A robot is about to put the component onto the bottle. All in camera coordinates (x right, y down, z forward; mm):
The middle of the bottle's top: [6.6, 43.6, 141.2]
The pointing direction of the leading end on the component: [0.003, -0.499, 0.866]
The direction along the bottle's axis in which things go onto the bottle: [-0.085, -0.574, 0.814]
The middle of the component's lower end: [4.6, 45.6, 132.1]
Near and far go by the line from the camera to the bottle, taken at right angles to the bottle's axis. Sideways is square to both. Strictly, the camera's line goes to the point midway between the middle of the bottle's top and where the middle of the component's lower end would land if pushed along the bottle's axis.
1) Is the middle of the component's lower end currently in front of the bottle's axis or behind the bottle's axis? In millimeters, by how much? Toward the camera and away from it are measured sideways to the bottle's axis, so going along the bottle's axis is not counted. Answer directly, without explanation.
In front, 4 mm
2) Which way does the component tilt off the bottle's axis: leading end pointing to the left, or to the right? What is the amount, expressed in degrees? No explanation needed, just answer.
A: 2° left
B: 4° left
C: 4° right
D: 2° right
C
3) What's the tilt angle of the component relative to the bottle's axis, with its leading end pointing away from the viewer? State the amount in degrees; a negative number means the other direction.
6
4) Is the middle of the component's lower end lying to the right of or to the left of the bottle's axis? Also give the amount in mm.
Left, 2 mm
